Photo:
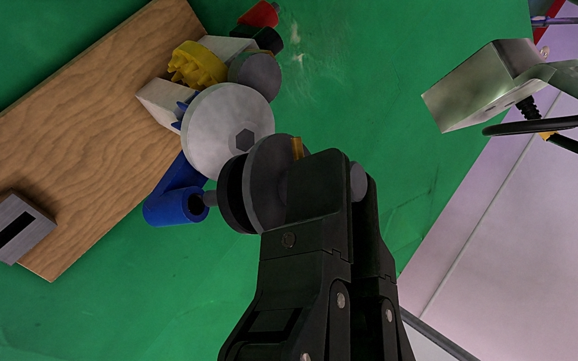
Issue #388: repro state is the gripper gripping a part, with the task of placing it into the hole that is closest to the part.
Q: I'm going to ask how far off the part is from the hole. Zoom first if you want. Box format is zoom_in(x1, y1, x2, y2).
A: zoom_in(160, 150, 260, 250)
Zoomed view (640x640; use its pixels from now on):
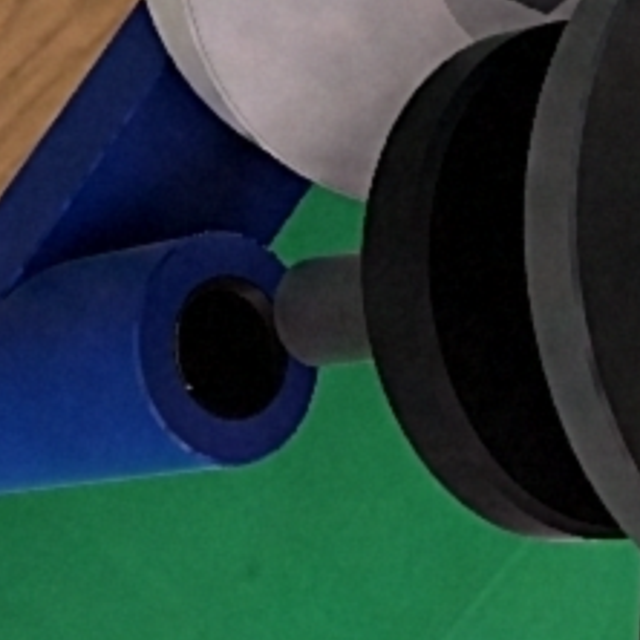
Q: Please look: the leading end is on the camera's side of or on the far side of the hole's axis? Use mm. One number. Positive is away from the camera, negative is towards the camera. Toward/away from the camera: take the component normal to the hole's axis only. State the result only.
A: +5.1
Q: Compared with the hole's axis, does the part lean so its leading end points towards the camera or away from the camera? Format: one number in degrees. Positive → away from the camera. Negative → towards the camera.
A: +2
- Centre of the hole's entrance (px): (231, 347)
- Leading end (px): (310, 312)
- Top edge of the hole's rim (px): (223, 286)
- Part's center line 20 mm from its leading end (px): (499, 290)
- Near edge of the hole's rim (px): (182, 353)
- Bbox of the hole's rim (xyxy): [182, 286, 278, 407]
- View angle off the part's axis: 39°
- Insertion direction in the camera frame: [-0.79, 0.12, 0.60]
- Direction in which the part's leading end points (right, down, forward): [-0.77, 0.11, 0.62]
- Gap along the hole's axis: 3.1 mm
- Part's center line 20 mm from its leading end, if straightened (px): (506, 286)
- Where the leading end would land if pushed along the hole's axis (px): (282, 316)
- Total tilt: 2°
